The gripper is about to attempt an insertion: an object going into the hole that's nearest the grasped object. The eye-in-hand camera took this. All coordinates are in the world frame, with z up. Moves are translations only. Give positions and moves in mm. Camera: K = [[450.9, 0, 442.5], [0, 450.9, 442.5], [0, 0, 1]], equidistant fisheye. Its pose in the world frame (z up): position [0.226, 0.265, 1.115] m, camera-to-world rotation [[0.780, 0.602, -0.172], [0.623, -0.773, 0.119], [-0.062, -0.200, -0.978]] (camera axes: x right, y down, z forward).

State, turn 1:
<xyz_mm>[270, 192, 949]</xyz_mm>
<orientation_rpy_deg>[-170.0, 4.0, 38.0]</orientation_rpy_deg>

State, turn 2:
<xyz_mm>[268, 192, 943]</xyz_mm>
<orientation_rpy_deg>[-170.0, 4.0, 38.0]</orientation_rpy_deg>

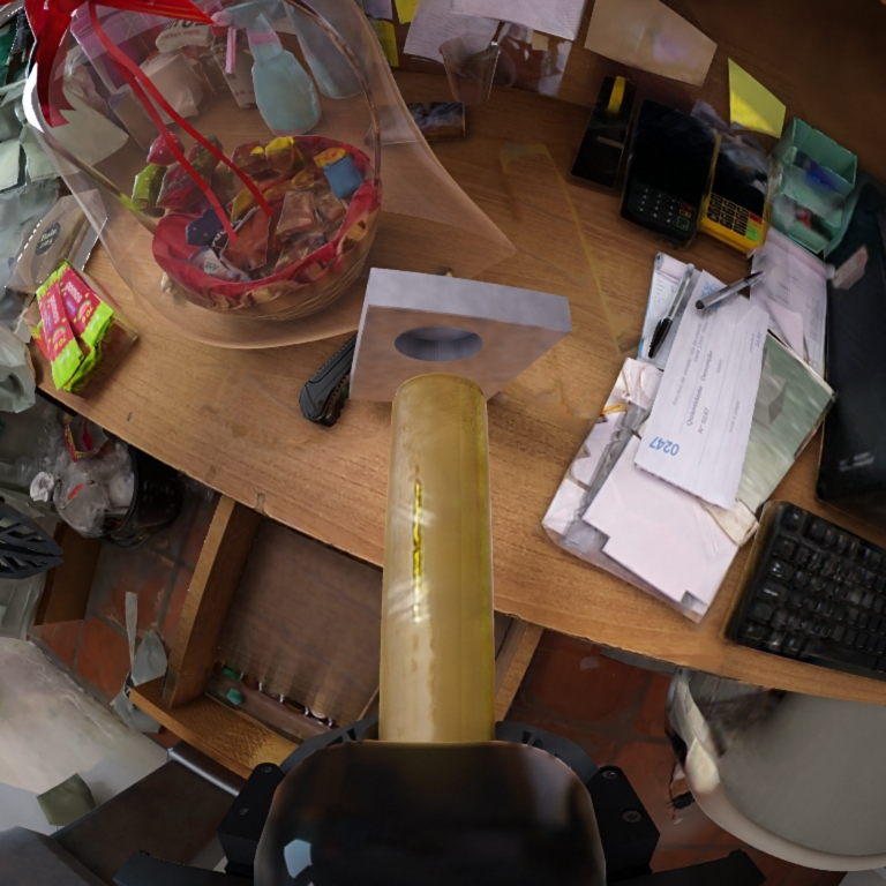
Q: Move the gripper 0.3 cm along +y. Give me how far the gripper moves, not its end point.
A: [0, 3, 0]
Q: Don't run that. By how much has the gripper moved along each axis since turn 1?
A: [-2, 0, -6]
